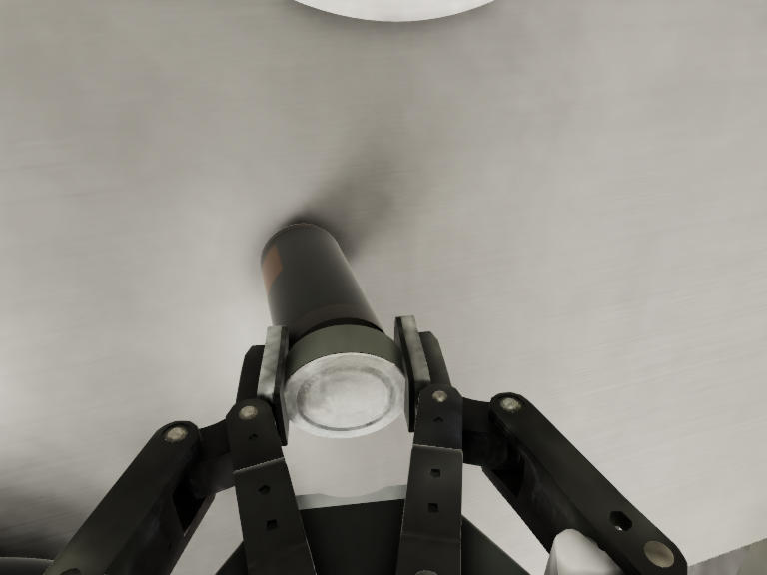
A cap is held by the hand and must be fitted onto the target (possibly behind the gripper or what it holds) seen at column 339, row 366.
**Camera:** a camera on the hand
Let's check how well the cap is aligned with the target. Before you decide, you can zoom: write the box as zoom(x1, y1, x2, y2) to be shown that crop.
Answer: zoom(260, 250, 460, 450)
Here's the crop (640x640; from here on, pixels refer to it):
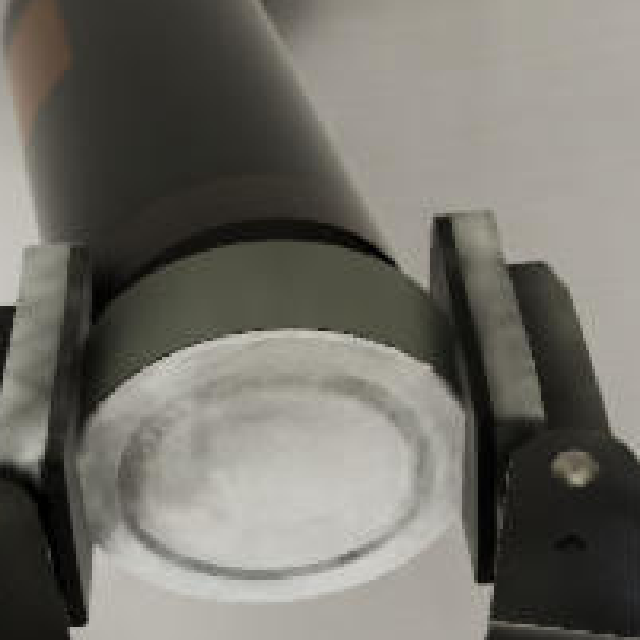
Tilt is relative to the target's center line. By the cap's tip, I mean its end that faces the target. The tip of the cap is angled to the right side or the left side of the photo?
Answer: It is angled to the right side.
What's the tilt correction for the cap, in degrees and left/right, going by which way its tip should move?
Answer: 12° left
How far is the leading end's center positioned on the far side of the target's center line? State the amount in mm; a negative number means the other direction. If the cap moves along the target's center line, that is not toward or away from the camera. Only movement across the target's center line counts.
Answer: -6.2
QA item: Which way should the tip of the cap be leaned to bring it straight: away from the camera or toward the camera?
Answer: The tip should be leaned 7° away from the camera.
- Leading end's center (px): (269, 382)
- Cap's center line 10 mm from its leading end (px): (274, 456)
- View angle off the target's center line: 39°
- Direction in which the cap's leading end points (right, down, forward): [-0.12, -0.62, 0.77]
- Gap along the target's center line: 10.3 mm
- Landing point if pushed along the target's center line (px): (247, 326)
